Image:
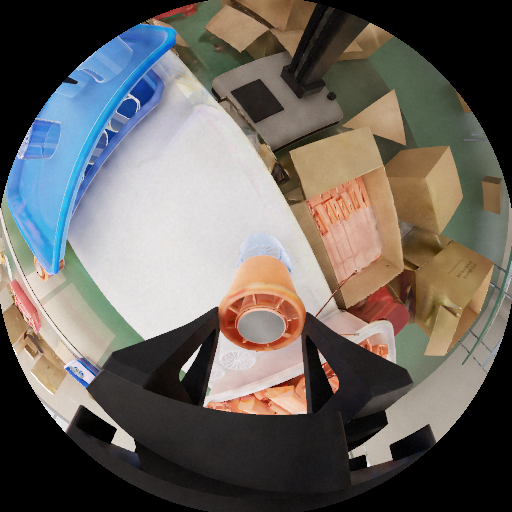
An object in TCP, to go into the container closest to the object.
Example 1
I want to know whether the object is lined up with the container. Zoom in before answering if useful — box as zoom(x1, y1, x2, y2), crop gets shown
zoom(190, 210, 330, 350)
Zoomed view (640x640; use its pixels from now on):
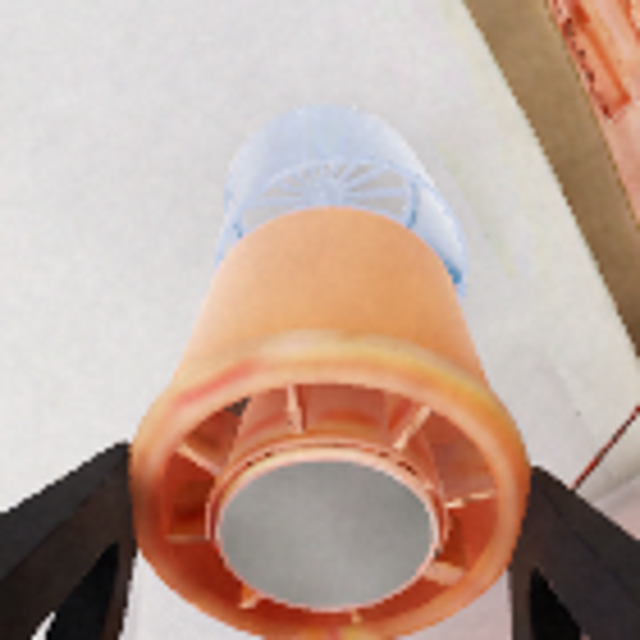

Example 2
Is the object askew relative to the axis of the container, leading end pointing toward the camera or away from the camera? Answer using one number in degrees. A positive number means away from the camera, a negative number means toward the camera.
0
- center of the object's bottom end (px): (332, 323)
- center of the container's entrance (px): (342, 280)
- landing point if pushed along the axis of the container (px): (324, 279)
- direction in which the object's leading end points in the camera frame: [0.04, -0.38, 0.93]

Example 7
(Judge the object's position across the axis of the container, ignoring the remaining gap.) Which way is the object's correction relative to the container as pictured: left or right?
Right
